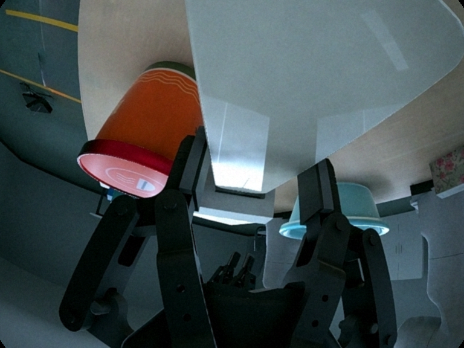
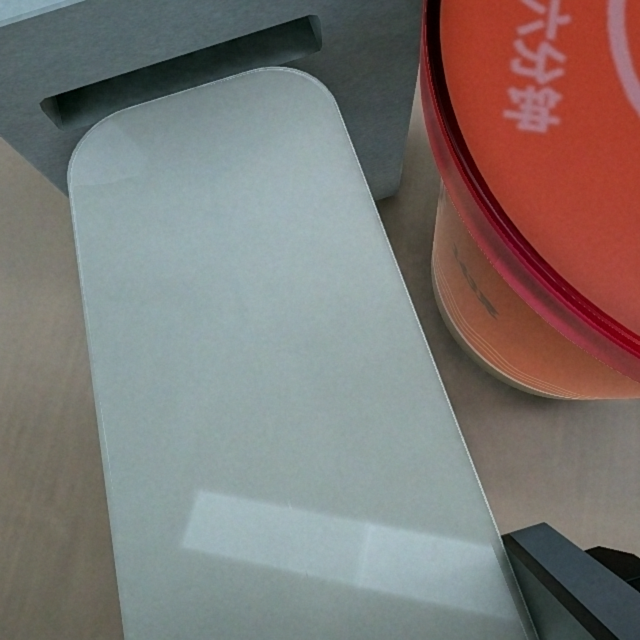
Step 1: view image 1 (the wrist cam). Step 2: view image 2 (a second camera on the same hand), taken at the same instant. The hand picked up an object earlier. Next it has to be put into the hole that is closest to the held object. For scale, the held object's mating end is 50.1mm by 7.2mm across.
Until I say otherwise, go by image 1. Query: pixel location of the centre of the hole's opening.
[239, 190]
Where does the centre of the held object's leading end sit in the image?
[240, 187]
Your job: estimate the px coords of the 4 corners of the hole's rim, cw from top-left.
[214, 181], [265, 189], [264, 199], [212, 191]
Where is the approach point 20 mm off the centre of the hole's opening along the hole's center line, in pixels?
[241, 183]
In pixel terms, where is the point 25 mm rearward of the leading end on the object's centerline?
[243, 183]
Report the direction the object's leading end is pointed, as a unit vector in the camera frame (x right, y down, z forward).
[-0.05, 0.22, 0.97]
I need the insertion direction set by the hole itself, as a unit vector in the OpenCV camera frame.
[-0.05, 0.39, 0.92]
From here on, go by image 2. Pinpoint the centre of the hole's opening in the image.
[185, 74]
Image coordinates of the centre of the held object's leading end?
[192, 99]
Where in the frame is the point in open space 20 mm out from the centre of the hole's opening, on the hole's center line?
[213, 166]
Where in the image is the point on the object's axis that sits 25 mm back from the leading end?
[218, 204]
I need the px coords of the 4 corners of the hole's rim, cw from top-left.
[34, 101], [319, 11], [322, 50], [62, 133]
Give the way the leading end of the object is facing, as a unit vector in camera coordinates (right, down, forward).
[-0.27, -0.88, 0.40]
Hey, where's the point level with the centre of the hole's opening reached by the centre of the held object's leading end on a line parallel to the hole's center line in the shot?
[186, 80]
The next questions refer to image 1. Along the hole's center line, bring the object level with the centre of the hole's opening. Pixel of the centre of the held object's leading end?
[240, 189]
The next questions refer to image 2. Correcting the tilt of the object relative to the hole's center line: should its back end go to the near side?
No
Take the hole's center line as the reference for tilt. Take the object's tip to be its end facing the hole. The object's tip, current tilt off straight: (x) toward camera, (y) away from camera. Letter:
y
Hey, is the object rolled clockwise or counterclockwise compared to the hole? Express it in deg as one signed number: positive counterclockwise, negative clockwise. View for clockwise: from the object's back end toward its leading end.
1
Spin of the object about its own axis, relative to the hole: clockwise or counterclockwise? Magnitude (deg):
1 deg counterclockwise
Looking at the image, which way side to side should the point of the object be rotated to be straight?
Left
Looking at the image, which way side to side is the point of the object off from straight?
Right
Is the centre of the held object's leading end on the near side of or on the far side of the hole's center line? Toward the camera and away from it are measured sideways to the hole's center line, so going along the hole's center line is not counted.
Far side
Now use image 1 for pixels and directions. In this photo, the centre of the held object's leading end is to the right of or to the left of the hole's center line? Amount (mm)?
0 mm
